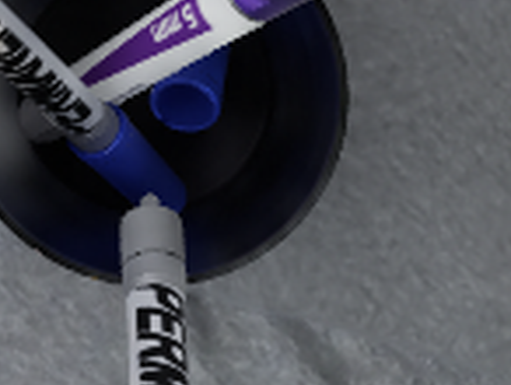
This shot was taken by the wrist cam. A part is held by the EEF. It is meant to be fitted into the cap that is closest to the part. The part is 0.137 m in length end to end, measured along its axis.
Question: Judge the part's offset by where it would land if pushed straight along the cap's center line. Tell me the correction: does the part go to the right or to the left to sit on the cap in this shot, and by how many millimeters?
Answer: To the right, 3.0 millimeters
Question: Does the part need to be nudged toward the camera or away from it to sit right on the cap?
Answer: Away from it
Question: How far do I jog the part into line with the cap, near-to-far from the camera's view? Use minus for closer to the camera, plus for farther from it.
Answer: +4.5 mm
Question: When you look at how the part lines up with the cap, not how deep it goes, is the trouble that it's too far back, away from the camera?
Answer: No
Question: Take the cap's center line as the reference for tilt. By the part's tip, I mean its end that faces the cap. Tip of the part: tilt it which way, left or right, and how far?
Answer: 13° to the right
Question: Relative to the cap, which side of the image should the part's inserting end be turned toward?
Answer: Right
